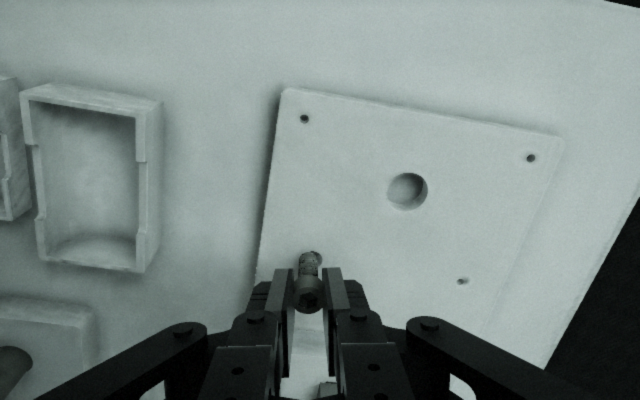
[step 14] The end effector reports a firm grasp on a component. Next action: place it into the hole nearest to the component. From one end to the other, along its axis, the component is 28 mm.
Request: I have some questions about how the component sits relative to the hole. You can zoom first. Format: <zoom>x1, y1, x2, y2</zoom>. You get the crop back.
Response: <zoom>260, 220, 360, 320</zoom>
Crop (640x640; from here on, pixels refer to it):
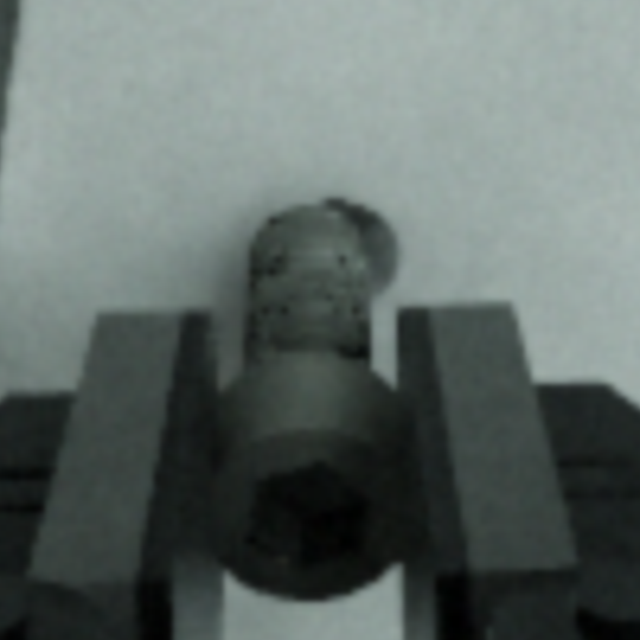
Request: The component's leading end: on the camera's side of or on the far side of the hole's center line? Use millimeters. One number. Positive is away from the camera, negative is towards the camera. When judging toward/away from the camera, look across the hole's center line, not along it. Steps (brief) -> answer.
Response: Leading end at [308, 256], hole at [334, 257]
Gap along the axis ≈ 2.6 mm
Pushed straight in, it lands at [308, 235]
Its miss has a component of 22.6 px towards the camera
Scale that way ≈ 12.55 px/mm
Offset = 22.6 / 12.55 = 1.8 mm
Answer: -1.8
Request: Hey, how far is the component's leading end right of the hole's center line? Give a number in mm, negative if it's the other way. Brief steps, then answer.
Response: Leading end at [308, 256], hole at [334, 257]
Gap along the axis ≈ 2.6 mm
Pushed straight in, it lands at [308, 235]
Its miss has a component of 25.9 px left
Scale that way ≈ 14.81 px/mm
Offset = 25.9 / 14.81 = 1.7 mm
Answer: -1.7
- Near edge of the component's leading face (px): [307, 204]
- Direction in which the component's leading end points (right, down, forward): [-0.03, -0.40, 0.92]
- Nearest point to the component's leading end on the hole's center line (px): [334, 278]
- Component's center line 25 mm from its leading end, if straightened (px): [308, 494]
